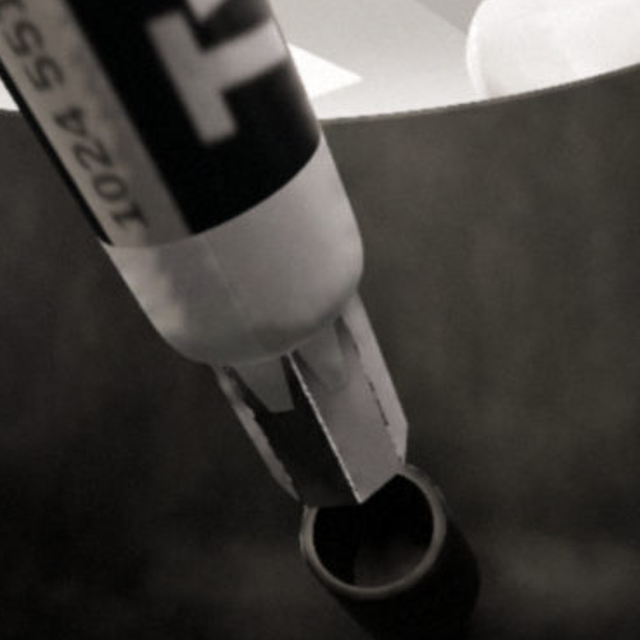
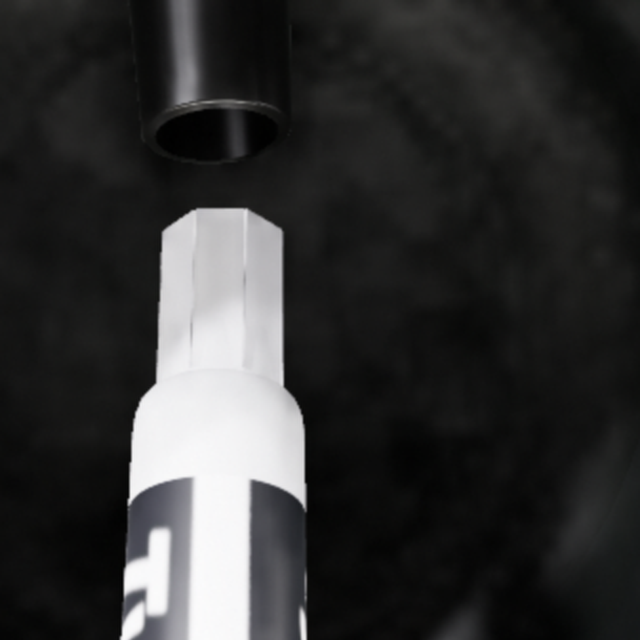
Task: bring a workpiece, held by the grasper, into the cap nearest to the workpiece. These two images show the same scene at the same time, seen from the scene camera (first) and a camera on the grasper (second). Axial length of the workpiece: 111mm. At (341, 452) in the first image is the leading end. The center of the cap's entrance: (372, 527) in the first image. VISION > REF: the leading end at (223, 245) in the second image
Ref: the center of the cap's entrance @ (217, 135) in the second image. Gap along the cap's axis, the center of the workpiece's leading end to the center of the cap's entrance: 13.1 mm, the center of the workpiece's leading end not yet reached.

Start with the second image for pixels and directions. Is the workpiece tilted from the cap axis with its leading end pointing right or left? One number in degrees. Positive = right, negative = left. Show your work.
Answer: Leading end at (223, 245)
30 mm back along its center line: (217, 509)
If it were straight, that would be at (240, 532)
The difference has a component of 20.8 px left
At about 10.08 px/mm, that's 20.8 / 10.08 = 2.1 mm
Its rear end leans asin(2.1 / 30) = 4° that way, so its leading end points right
Answer: 4
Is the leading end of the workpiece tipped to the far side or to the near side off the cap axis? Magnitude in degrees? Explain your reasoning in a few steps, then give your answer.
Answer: If it were straight, the workpiece would be seen about 71° from end-on
It's seen about 55° from end-on
Its rear end leans 71 - 55 = 16° to the near side, so its leading end points to the far side
Answer: Far side, 16°
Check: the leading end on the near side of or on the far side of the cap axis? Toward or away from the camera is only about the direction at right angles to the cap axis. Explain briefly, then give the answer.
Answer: The second image: leading end at (223, 245), cap at (217, 135)
The first image: leading end at (341, 452), cap at (372, 527)
Let g be the gap along the axis, d the offset away from the second image's camera, and s the offset to the right in the second image
s ≈ 0.0 mm
In the second image it looks 10.8 mm out along the axis: 0.92 g + 0.39 d = 10.8
In the first image it looks 7.2 mm out along the axis: 0.38 g - 0.74 d - 0.56 s = 7.2
Solving: g = 13.0 mm, d = -3.0 mm
Answer: Near side
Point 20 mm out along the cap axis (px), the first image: (317, 453)
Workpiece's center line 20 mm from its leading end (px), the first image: (260, 285)
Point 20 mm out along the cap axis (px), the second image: (227, 319)
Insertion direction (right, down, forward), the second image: [-0.06, -1.00, 0.07]
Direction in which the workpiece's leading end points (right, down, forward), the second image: [0.02, -0.94, 0.34]
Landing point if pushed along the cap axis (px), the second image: (216, 122)
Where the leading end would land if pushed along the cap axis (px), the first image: (373, 500)
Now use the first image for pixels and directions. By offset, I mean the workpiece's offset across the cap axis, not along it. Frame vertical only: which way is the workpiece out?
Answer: Toward the top
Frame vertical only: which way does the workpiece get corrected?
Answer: Toward the bottom
